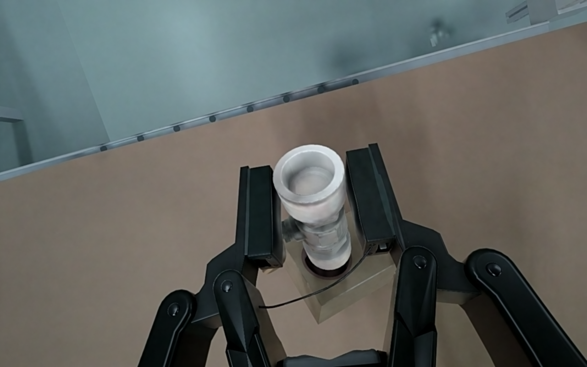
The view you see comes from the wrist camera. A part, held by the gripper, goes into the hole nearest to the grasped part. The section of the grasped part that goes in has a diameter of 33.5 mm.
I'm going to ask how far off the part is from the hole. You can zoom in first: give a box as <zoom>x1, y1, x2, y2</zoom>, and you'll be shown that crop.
<zoom>210, 100, 450, 340</zoom>
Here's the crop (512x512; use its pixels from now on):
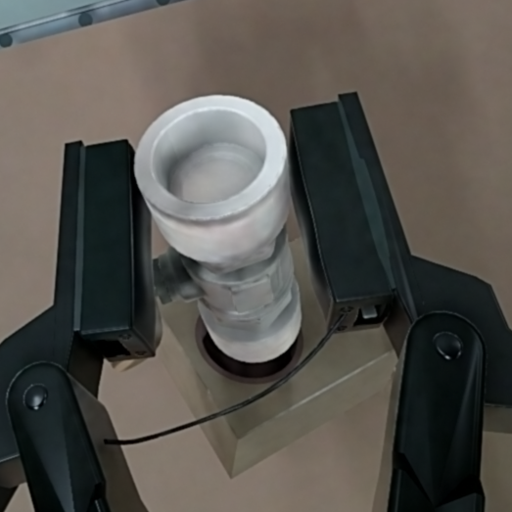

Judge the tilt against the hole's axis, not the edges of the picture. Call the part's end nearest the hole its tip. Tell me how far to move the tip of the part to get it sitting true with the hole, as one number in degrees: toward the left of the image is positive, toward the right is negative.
9°

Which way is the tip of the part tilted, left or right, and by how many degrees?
Right, 9 degrees

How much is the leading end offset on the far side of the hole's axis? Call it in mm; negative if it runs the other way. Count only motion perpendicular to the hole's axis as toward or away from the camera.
-0.5
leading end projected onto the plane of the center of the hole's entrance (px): (249, 335)

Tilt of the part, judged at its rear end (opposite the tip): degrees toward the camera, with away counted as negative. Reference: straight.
17°
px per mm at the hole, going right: 2.7
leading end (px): (253, 315)
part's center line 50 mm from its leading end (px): (236, 254)
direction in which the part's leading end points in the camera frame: [0.20, 0.55, 0.81]
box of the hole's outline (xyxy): [201, 295, 297, 378]
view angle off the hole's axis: 35°
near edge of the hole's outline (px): (241, 376)

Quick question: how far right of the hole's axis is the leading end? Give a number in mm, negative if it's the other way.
0.4
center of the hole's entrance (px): (248, 334)
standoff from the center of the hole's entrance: 12.4 mm
